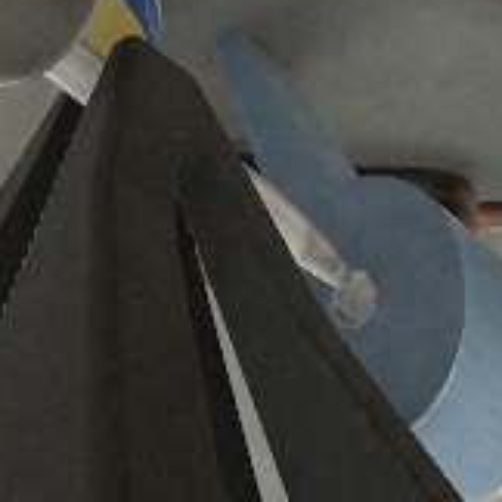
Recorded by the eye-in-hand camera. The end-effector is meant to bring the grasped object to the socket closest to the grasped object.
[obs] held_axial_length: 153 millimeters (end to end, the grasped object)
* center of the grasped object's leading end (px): [344, 277]
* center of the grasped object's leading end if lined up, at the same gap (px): [338, 287]
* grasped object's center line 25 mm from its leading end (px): [243, 192]
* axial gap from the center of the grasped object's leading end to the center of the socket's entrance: 0.0036 m
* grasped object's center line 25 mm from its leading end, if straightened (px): [238, 200]
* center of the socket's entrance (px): [352, 298]
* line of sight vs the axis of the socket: 41°
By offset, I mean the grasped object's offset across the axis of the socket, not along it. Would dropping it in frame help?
Yes
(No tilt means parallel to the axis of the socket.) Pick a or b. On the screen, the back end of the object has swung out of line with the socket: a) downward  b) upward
b
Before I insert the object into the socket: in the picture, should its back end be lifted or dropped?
Dropped
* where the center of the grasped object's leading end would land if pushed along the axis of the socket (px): [358, 288]
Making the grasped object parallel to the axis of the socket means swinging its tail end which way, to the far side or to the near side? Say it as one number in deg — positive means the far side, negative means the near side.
0
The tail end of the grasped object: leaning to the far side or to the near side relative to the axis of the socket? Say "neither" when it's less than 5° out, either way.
neither
